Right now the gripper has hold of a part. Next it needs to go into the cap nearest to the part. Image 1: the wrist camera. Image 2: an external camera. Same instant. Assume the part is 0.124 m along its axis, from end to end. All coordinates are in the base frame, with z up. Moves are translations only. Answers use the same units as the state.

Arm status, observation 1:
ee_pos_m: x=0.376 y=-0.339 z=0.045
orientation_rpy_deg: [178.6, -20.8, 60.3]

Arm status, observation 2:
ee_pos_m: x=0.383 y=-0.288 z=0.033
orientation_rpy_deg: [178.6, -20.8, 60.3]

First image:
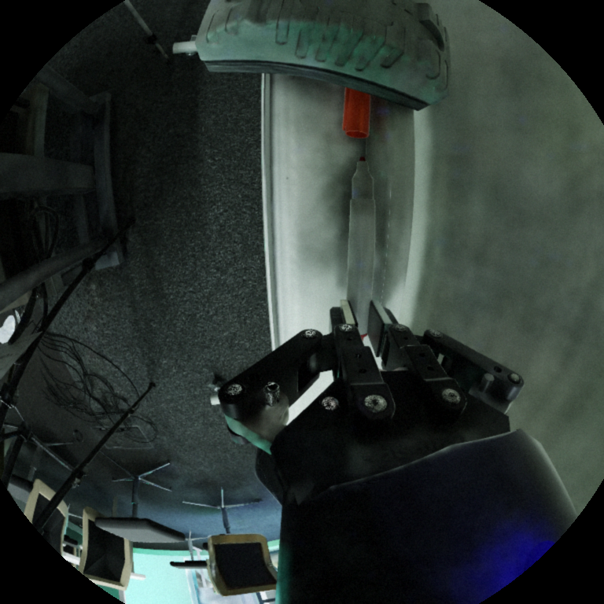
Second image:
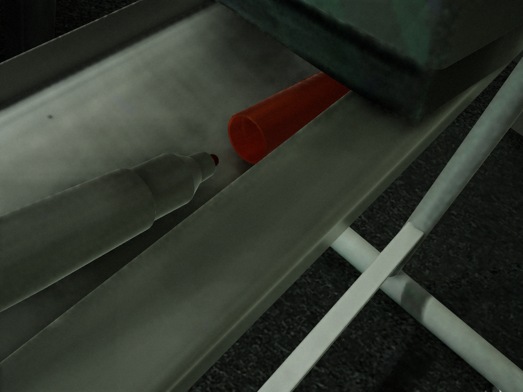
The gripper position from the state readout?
x=0.383 y=-0.288 z=0.033
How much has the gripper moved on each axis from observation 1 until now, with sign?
x=0.007 y=0.051 z=-0.012
